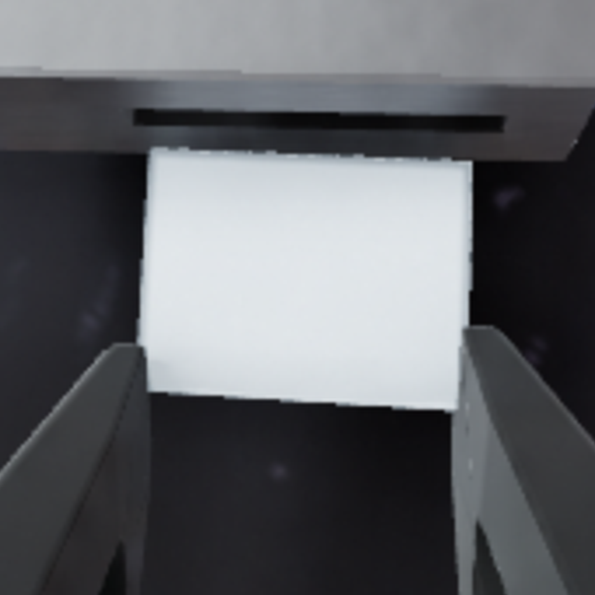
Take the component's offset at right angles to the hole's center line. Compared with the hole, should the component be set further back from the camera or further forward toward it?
Further forward
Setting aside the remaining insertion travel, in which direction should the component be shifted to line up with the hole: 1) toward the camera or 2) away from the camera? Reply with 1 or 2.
1
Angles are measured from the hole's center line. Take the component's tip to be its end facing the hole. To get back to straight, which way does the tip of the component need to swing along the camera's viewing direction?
Away from the camera
